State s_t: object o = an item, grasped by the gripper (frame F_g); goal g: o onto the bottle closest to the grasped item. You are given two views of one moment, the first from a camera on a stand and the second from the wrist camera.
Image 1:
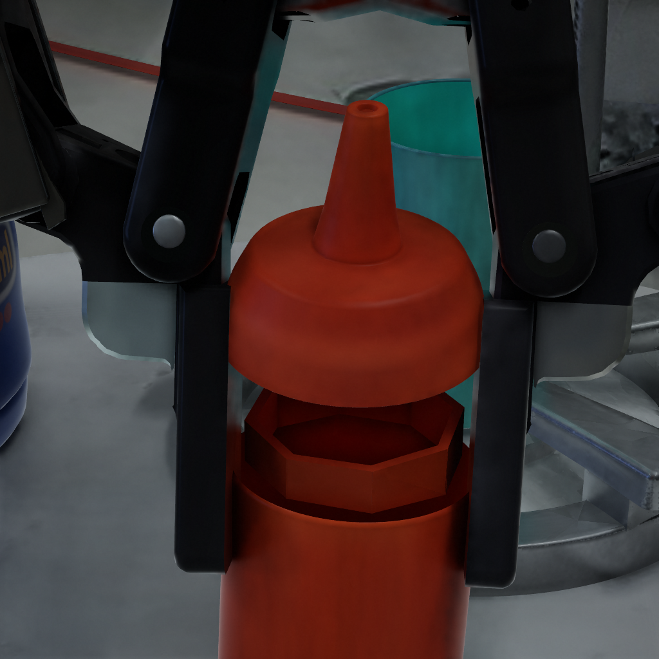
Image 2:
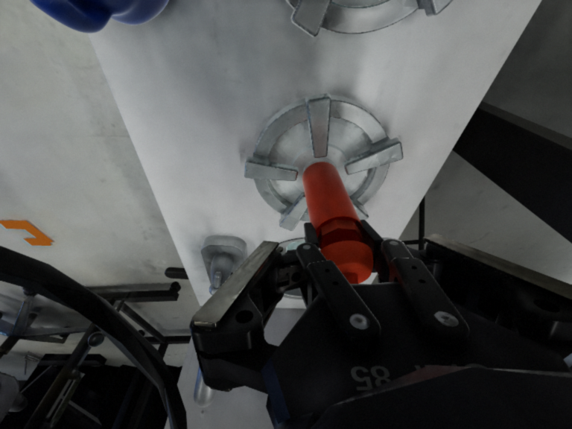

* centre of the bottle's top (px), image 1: (356, 413)
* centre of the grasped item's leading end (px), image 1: (353, 336)
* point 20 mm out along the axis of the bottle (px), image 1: (358, 278)
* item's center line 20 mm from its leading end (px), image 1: (355, 200)
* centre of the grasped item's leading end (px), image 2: (342, 257)
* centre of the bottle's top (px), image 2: (340, 243)
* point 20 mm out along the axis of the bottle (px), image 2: (346, 268)
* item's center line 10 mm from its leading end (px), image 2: (346, 271)
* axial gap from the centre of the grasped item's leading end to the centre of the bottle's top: 11.6 mm
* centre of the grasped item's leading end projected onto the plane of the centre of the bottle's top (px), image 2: (339, 243)
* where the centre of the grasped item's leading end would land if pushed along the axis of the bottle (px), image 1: (351, 413)
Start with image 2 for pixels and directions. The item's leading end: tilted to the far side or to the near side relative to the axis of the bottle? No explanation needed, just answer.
near side
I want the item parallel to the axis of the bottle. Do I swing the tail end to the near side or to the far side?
near side
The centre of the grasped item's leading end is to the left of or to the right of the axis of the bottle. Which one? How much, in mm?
0.6 mm left
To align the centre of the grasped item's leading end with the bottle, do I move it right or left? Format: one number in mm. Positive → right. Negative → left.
+0.6
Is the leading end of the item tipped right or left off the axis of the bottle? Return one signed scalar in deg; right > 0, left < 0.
+1
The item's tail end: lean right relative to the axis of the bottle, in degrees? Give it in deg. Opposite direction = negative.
-1
